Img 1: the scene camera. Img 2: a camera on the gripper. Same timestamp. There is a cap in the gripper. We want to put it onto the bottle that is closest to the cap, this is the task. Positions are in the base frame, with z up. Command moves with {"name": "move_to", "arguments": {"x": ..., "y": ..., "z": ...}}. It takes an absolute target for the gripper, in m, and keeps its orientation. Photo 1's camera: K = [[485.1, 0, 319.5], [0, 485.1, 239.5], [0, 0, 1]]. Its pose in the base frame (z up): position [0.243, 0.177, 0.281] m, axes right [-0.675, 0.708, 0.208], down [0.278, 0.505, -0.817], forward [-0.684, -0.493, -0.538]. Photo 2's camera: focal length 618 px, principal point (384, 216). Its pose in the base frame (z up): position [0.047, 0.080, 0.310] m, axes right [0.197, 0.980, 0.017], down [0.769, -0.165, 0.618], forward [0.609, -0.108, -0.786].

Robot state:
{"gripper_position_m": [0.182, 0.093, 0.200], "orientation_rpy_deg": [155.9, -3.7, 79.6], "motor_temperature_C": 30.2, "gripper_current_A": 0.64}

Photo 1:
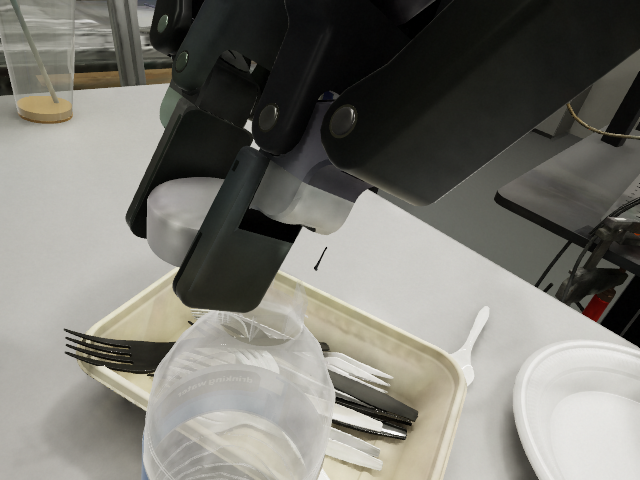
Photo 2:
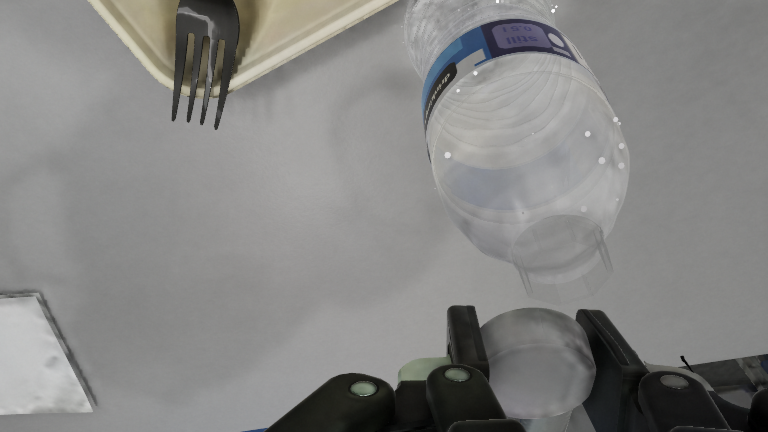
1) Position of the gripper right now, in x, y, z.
[0.182, 0.093, 0.200]
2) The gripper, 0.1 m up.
{"name": "move_to", "arguments": {"x": 0.182, "y": 0.093, "z": 0.300}}
